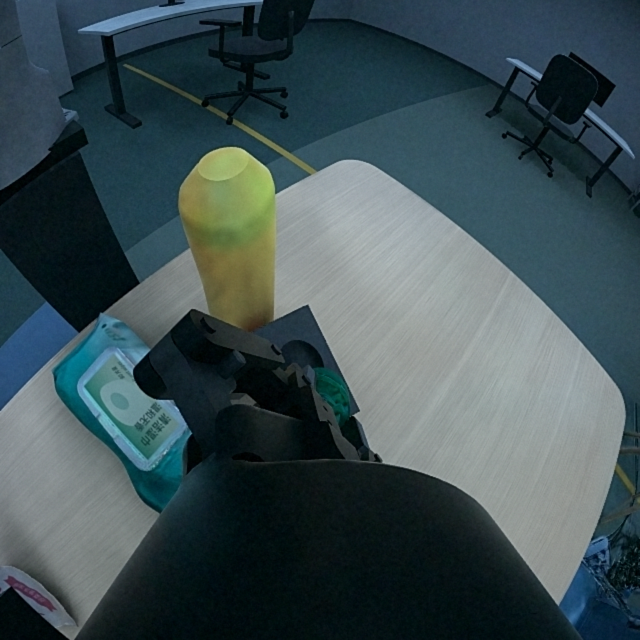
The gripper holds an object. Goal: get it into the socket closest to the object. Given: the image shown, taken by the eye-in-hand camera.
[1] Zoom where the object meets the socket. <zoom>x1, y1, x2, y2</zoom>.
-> <zoom>270, 280, 400, 410</zoom>
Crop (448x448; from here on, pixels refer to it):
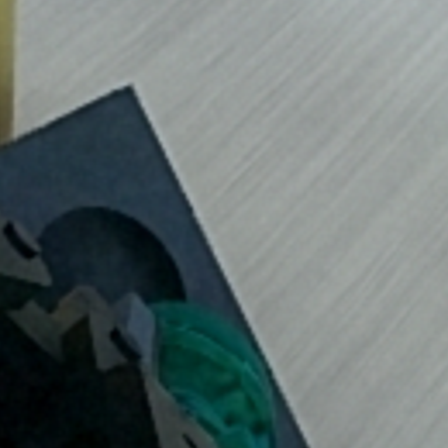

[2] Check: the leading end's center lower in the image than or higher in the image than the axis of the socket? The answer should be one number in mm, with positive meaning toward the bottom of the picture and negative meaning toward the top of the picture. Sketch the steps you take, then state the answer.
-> Leading end at (185, 395), socket at (105, 297)
Gap along the axis ≈ 33.5 mm
Pushed straight in, it lands at (160, 356)
Its miss has a component of 60.4 px toward the bottom of the picture
Scale that way ≈ 4.78 px/mm
Offset = 60.4 / 4.78 = 12.6 mm
Final answer: +12.6

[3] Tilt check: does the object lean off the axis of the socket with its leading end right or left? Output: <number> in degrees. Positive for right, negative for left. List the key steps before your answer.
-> Leading end at (185, 395)
10 mm back along its center line: (184, 412)
If it were straight, that would be at (195, 408)
The difference has a component of 10.7 px left
At about 5.89 px/mm, that's 10.7 / 5.89 = 1.8 mm
Its back end leans asin(1.8 / 10) = 10° that way, so its leading end points right
Final answer: +10

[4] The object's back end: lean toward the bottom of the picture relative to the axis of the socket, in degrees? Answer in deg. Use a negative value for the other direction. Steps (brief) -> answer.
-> Leading end at (185, 395)
10 mm back along its center line: (184, 412)
If it were straight, that would be at (195, 408)
The difference has a component of 3.8 px toward the bottom of the picture
At about 5.71 px/mm, that's 3.8 / 5.71 = 0.7 mm
Its back end leans asin(0.7 / 10) = 4° that way, so its leading end points toward the top of the picture
Final answer: +4
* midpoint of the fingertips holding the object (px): (174, 445)
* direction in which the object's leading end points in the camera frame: [0.04, -0.07, 1.00]
